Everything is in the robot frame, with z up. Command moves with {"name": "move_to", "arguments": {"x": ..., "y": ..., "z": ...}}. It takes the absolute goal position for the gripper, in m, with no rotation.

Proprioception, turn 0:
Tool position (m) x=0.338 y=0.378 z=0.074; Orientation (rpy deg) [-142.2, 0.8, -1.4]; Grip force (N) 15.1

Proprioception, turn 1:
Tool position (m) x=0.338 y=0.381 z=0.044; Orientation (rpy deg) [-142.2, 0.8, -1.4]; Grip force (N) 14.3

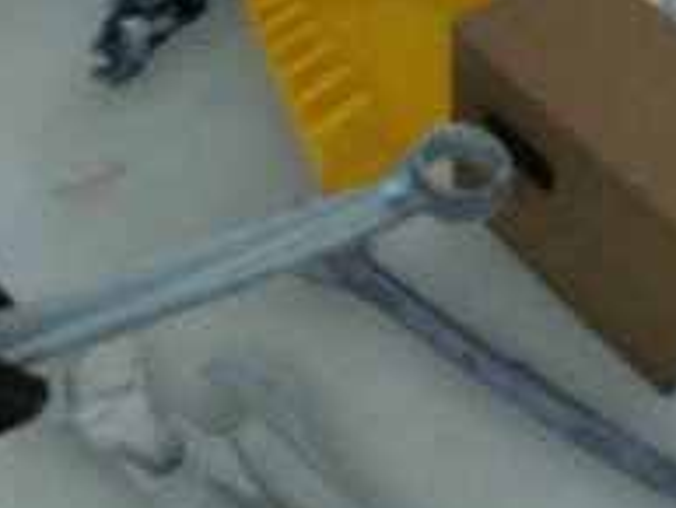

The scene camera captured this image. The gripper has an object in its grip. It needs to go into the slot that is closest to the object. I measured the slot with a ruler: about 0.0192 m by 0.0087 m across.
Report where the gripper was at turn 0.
x=0.338 y=0.378 z=0.074

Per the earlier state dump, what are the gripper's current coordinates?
x=0.338 y=0.381 z=0.044
